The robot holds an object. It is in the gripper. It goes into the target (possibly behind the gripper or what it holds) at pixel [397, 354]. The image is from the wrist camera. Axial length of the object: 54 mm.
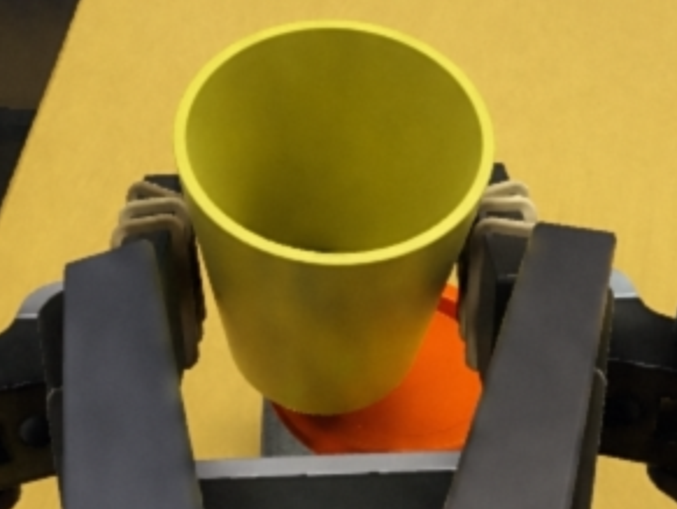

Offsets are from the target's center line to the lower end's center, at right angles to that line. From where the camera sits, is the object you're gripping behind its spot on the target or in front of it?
In front
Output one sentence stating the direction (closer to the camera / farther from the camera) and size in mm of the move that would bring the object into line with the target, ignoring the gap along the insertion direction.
Move it 3.1 mm farther from the camera.
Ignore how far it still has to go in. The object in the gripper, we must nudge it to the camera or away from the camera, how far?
Away from the camera, 3.1 mm.
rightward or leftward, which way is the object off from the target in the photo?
leftward
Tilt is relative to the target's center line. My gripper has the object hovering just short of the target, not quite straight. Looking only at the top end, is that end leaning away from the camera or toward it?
Toward the camera.
